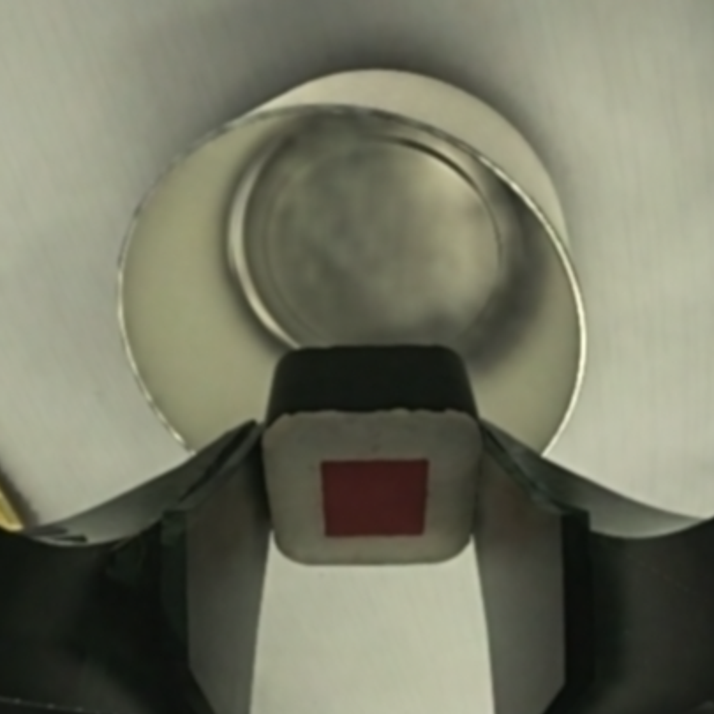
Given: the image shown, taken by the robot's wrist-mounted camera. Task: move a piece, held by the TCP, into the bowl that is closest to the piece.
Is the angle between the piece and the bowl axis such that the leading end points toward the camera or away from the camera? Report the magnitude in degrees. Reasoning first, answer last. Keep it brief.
Leading end at (370, 422)
20 mm back along its center line: (372, 481)
If it were straight, that would be at (352, 480)
The difference has a component of 5.0 px toward the camera
At about 3.58 px/mm, that's 5.0 / 3.58 = 1.4 mm
Its tail end leans asin(1.4 / 20) = 4° that way, so its leading end points away from the camera
So: Away, 4°

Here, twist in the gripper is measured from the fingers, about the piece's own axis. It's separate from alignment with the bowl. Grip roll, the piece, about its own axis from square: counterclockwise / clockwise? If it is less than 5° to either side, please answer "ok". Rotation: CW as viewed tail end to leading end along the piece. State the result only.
ok

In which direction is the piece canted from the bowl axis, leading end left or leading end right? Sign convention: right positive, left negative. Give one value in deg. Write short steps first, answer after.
Leading end at (370, 422)
20 mm back along its center line: (372, 481)
If it were straight, that would be at (352, 480)
The difference has a component of 19.0 px right
At about 4.9 px/mm, that's 19.0 / 4.9 = 3.9 mm
Its tail end leans asin(3.9 / 20) = 11° that way, so its leading end points left
So: -11

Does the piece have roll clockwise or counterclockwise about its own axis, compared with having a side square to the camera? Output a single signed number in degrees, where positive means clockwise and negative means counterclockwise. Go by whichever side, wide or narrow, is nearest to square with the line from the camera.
1

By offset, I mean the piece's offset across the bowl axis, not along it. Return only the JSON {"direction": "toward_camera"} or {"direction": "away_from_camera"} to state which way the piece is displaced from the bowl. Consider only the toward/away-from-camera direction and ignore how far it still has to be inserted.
{"direction": "away_from_camera"}

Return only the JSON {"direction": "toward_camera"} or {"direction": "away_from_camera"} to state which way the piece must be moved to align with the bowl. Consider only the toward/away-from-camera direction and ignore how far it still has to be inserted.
{"direction": "toward_camera"}
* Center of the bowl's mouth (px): (334, 353)
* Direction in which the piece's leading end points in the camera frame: [0.02, -0.56, 0.83]
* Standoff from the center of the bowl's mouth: 8.9 mm
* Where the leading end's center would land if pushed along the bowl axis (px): (377, 400)
